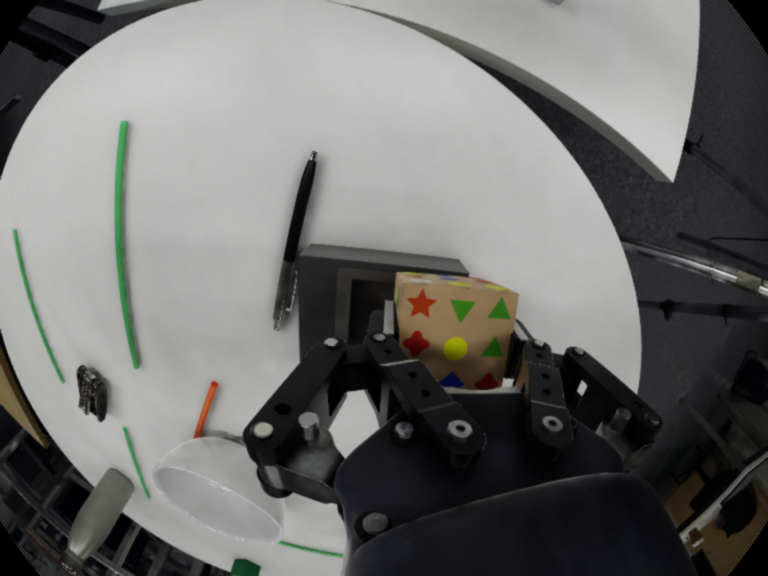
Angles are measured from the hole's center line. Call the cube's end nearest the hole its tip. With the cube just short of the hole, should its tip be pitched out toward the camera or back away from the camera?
Out toward the camera
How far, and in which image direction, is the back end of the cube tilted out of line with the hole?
3° to the right
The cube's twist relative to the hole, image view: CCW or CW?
CCW
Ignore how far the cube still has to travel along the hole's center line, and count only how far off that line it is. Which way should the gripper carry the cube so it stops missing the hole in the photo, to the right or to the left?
It should carry it to the left.
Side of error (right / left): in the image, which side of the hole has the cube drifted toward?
Right
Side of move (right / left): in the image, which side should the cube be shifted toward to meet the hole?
Left
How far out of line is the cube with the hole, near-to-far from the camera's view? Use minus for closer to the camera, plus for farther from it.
-4.2 mm
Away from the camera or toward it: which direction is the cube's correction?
Away from the camera.
